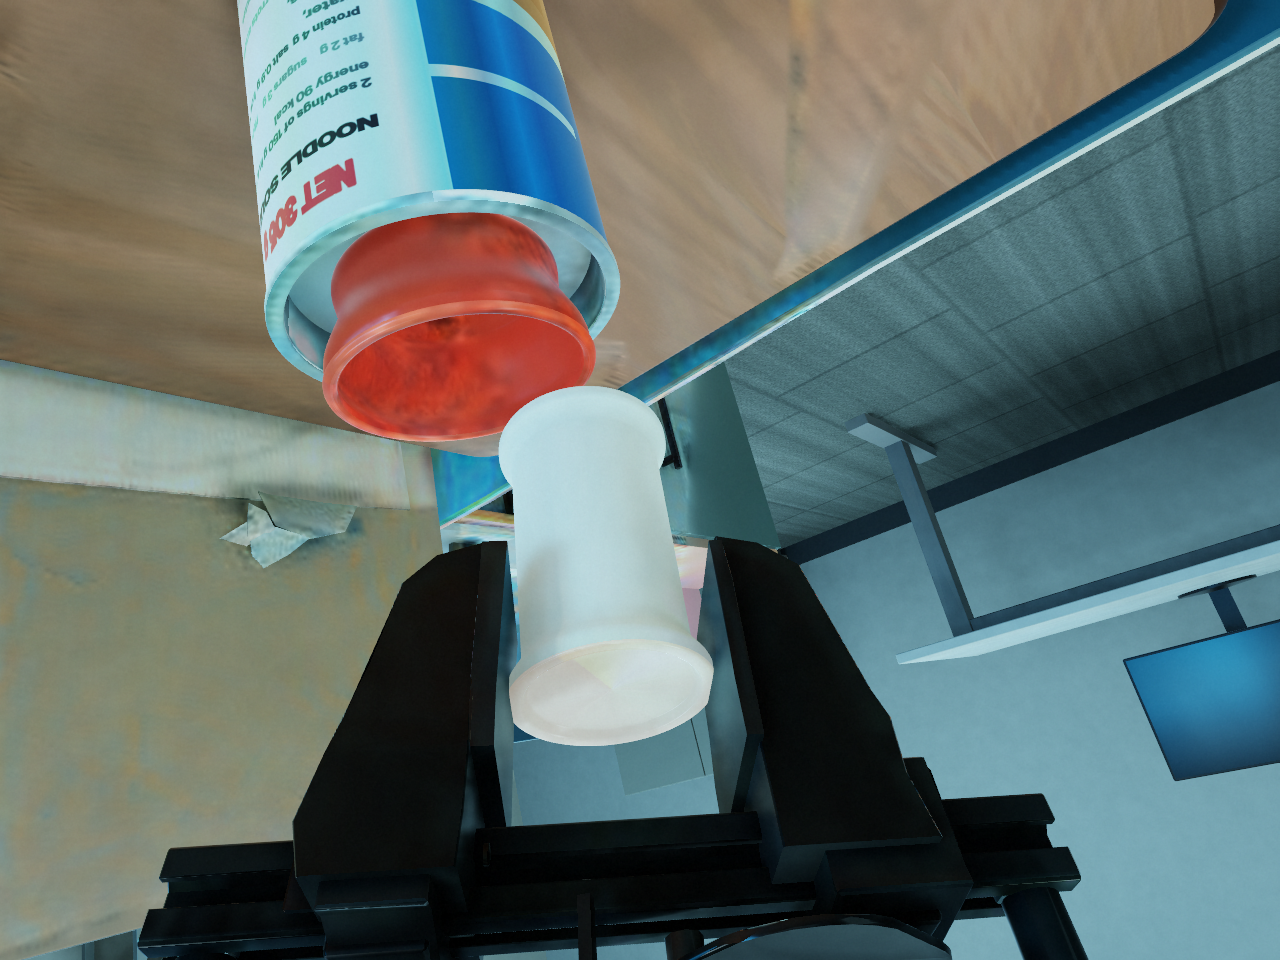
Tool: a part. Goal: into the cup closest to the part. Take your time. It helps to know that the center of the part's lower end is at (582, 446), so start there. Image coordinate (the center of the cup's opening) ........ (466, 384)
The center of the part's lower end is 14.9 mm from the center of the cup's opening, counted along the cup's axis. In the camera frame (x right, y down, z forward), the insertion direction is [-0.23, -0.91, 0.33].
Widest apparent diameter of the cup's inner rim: 250 px
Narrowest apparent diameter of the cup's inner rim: 117 px
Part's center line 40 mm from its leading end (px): (606, 642)
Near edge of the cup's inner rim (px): (444, 319)
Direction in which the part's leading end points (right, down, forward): [-0.13, -0.74, 0.67]
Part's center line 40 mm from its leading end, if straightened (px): (634, 670)
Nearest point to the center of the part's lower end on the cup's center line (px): (480, 460)
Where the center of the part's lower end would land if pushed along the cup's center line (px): (565, 373)
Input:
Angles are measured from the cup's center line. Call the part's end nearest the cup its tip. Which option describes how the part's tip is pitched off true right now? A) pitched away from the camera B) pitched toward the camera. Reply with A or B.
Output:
A
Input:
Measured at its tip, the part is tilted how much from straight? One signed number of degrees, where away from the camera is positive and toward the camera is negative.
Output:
+22°
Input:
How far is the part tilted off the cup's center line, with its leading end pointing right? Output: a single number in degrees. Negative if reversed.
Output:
6
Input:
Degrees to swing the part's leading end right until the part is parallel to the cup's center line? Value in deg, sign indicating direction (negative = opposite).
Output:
-6
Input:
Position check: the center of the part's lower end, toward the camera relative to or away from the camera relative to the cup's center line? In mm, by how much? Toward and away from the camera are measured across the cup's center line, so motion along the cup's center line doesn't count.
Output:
Away, 3.0 mm
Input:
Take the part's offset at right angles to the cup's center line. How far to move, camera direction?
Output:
3.0 mm toward the camera.
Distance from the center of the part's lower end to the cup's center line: 18.0 mm
